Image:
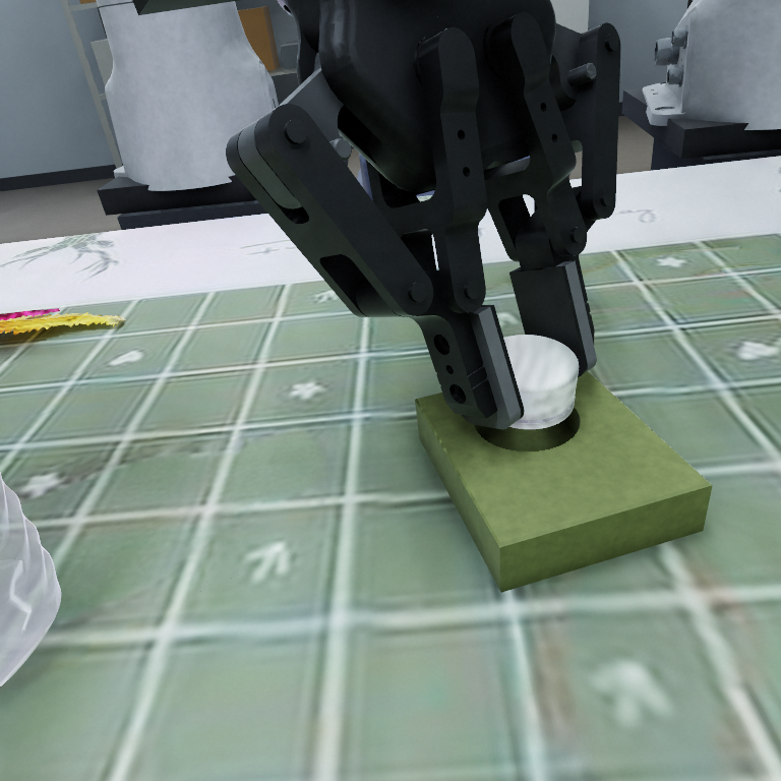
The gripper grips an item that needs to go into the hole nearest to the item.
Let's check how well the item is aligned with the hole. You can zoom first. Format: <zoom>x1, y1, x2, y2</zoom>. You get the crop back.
<zoom>410, 260, 630, 480</zoom>
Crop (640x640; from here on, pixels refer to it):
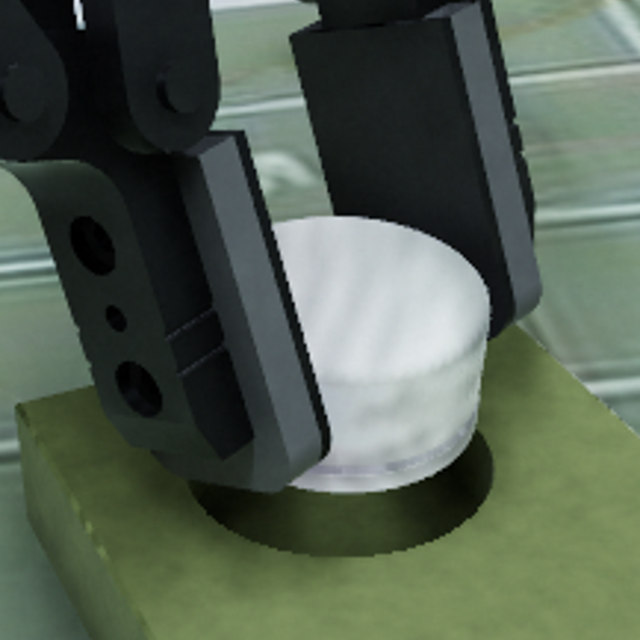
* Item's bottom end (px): [334, 404]
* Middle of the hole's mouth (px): [336, 462]
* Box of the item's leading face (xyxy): [196, 324, 475, 494]
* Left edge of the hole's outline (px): [184, 460]
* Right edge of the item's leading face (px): [476, 411]
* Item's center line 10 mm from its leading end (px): [340, 332]
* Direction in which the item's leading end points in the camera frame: [0.06, 0.80, 0.60]
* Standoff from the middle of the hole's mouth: 8.2 mm
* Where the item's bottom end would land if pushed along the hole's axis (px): [334, 462]
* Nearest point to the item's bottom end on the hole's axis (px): [336, 404]
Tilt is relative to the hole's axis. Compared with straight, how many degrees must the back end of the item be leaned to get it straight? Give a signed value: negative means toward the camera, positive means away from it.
+4°
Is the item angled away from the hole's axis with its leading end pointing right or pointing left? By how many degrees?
4° left
